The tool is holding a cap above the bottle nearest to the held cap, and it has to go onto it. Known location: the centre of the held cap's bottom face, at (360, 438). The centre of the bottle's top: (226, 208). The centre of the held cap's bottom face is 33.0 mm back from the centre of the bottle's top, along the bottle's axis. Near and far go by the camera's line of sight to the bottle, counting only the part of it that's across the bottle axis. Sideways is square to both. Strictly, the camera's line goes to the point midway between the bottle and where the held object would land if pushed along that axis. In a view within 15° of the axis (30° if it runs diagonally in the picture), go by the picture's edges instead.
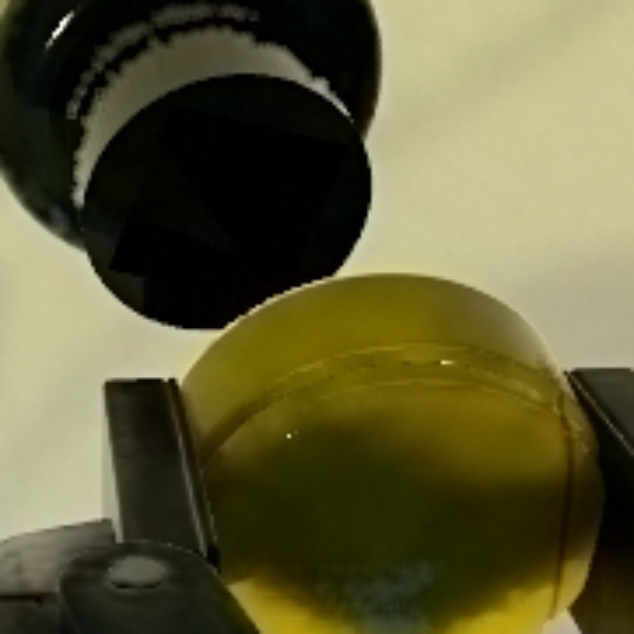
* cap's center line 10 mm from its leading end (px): (379, 506)
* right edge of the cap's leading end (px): (560, 372)
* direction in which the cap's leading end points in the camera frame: [-0.03, -0.64, 0.77]
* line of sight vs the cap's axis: 41.3°
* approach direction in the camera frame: [-0.11, -0.61, 0.78]
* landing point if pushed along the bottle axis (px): (285, 260)
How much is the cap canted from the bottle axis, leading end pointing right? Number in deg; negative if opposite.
4.4
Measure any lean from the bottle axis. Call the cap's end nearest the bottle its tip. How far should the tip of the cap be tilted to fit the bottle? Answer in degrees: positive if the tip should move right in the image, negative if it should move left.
-4.4°
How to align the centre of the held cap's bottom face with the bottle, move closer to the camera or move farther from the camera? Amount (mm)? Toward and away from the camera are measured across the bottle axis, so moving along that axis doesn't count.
10 mm closer
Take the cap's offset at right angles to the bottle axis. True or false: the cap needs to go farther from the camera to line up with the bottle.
False
